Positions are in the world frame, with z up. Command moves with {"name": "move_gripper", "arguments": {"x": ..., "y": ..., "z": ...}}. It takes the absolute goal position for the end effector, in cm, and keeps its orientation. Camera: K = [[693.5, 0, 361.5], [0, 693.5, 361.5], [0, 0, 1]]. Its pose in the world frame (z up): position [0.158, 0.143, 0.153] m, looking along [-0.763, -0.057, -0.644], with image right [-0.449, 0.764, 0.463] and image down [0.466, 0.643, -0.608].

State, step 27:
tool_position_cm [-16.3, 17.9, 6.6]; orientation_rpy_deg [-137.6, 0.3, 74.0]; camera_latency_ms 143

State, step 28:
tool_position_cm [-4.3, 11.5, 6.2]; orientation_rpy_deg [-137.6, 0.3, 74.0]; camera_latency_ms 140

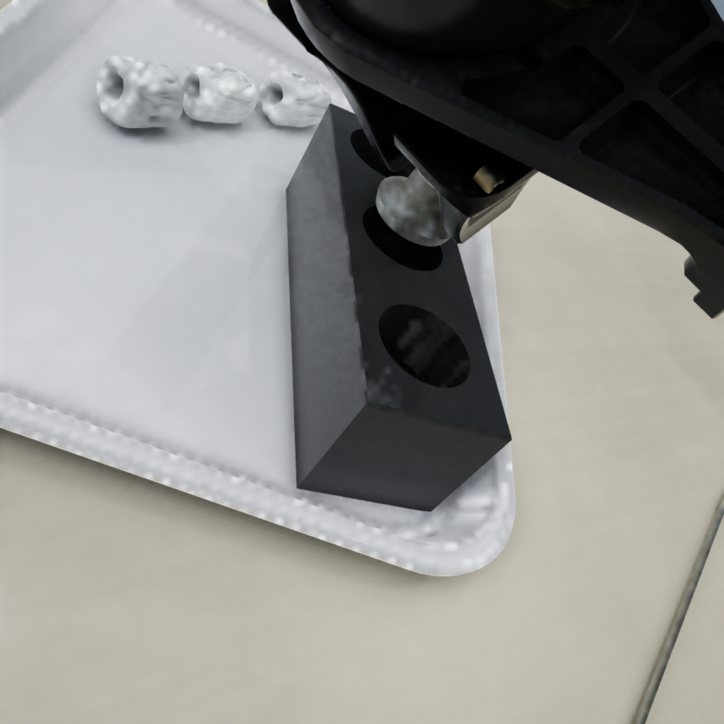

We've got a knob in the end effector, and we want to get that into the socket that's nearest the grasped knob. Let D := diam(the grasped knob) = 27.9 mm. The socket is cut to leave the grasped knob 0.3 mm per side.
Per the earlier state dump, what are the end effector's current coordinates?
[-4.3, 11.5, 6.2]
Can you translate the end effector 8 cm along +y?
{"name": "move_gripper", "arguments": {"x": -4.3, "y": 19.5, "z": 6.2}}
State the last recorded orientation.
[-137.6, 0.3, 74.0]
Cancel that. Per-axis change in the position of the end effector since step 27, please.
[12.0, -6.4, -0.4]
